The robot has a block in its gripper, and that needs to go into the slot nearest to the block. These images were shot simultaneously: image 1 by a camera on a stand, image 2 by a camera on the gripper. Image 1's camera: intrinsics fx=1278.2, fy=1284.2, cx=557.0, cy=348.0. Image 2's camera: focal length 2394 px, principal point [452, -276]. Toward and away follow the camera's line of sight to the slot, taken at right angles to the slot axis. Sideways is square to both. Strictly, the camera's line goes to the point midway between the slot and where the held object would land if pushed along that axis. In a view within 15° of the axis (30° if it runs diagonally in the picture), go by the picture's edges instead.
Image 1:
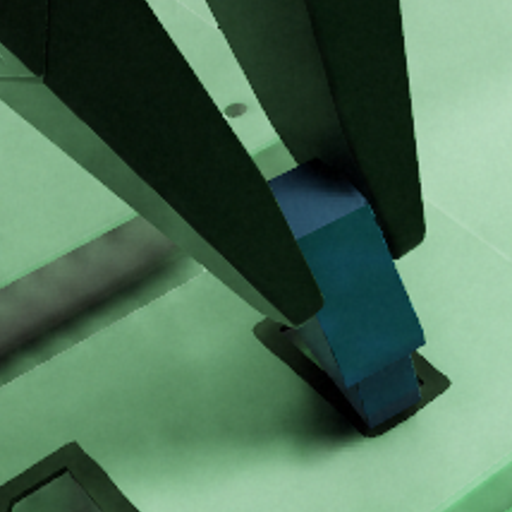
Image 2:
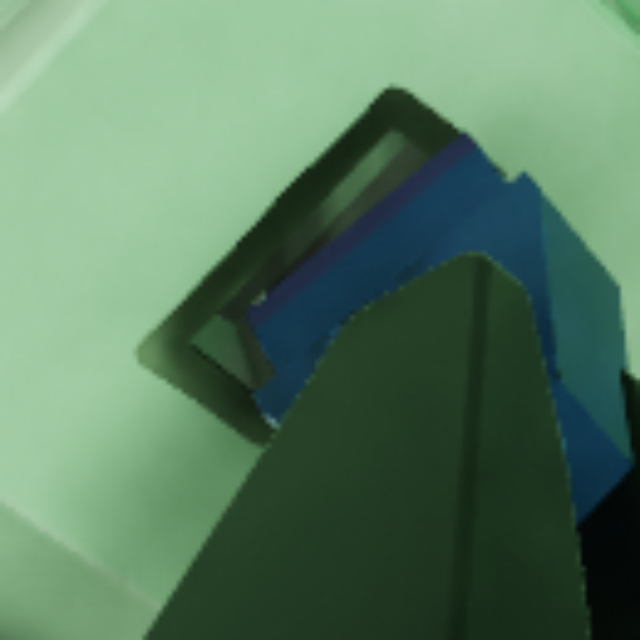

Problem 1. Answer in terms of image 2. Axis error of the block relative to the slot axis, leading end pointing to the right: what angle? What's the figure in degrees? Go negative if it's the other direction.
-1
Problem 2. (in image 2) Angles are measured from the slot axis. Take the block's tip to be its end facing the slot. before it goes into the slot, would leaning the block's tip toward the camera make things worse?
yes
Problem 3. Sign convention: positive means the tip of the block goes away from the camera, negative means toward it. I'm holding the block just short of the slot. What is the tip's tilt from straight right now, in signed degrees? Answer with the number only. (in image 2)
-4
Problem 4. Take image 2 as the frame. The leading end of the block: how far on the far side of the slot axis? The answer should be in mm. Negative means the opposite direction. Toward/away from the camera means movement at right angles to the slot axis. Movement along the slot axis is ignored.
-0.1
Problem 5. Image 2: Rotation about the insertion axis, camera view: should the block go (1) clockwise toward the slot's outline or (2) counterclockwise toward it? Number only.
2
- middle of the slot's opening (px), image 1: [350, 355]
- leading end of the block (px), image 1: [357, 365]
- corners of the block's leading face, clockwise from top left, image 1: [295, 331], [344, 305], [422, 400], [370, 430]
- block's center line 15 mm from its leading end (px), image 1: [328, 273]
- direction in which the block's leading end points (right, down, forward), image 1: [0.08, 0.65, 0.76]
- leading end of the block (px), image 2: [383, 252]
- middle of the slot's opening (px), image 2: [329, 267]
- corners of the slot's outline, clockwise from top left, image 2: [393, 125], [470, 191], [266, 406], [185, 344]
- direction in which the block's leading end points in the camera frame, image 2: [-0.33, -0.30, 0.90]
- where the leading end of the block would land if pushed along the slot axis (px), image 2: [376, 239]
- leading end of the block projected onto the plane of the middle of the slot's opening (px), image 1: [359, 376]
